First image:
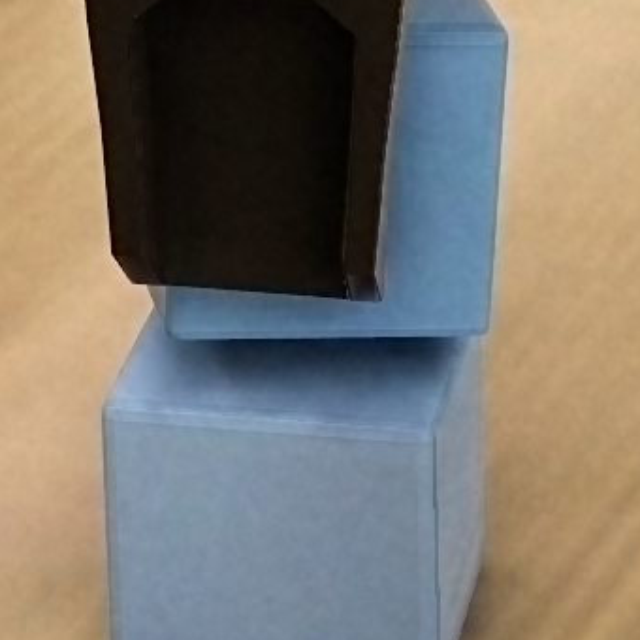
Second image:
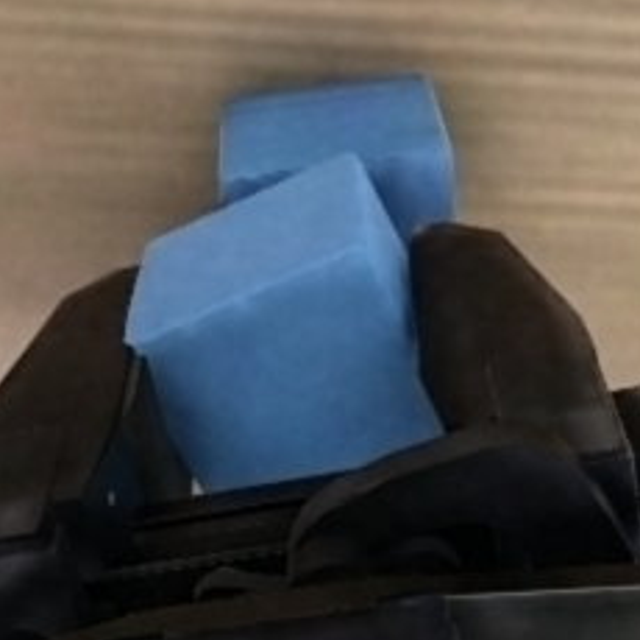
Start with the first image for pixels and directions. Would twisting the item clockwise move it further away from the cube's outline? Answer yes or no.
No
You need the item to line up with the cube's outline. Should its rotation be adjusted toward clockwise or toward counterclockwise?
It should be adjusted toward clockwise.
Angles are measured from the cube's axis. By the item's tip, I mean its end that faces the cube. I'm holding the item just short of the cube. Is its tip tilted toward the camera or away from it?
Toward the camera.
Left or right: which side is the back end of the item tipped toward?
Right
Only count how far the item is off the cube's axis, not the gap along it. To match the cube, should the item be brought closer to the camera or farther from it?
Closer
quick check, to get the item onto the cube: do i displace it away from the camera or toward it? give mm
toward the camera, 6 mm
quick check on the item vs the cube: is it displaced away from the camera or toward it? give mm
away from the camera, 6 mm
